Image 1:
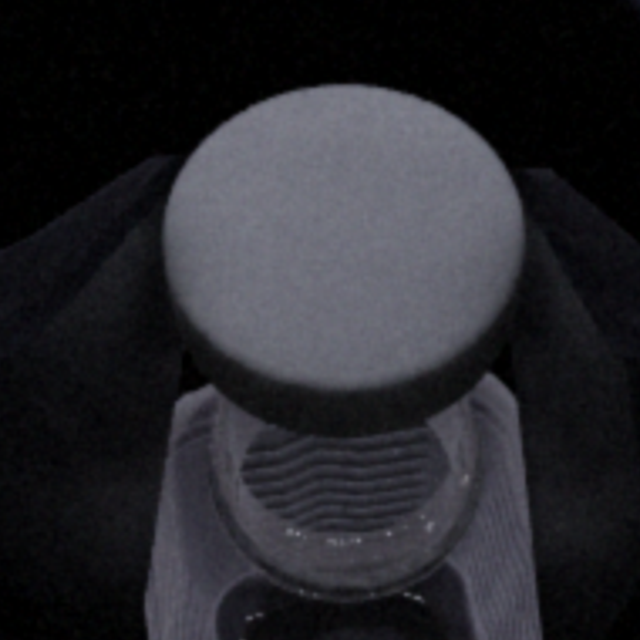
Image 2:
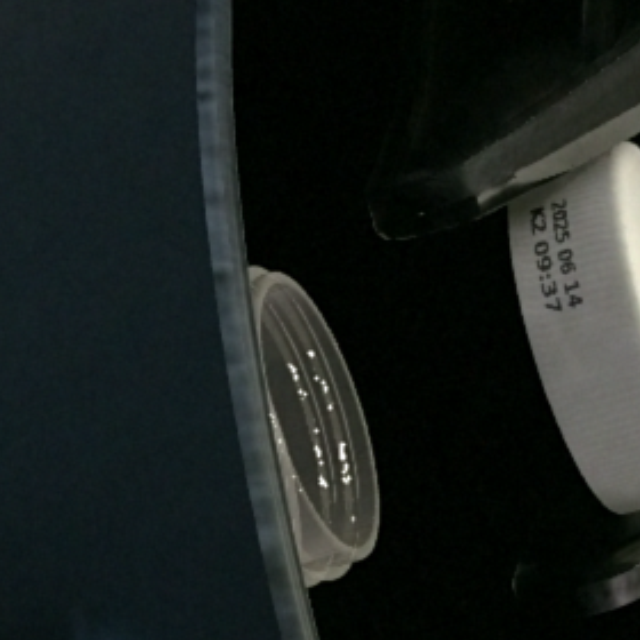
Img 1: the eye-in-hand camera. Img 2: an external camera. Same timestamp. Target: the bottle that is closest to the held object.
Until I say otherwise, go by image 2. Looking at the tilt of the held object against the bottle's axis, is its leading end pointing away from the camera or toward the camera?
away

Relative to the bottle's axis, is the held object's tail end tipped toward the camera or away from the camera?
toward

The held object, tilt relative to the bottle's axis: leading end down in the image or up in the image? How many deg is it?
up, 1°

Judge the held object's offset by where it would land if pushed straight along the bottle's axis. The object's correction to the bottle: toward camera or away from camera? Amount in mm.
Away from camera, 5 mm.
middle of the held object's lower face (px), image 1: (344, 280)
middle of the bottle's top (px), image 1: (343, 424)
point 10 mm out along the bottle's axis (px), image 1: (342, 395)
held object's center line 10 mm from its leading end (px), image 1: (343, 233)
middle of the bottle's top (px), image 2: (320, 415)
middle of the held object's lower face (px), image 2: (574, 342)
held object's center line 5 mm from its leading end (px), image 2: (616, 329)
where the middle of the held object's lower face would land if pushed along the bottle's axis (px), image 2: (310, 424)
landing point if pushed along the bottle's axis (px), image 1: (347, 391)
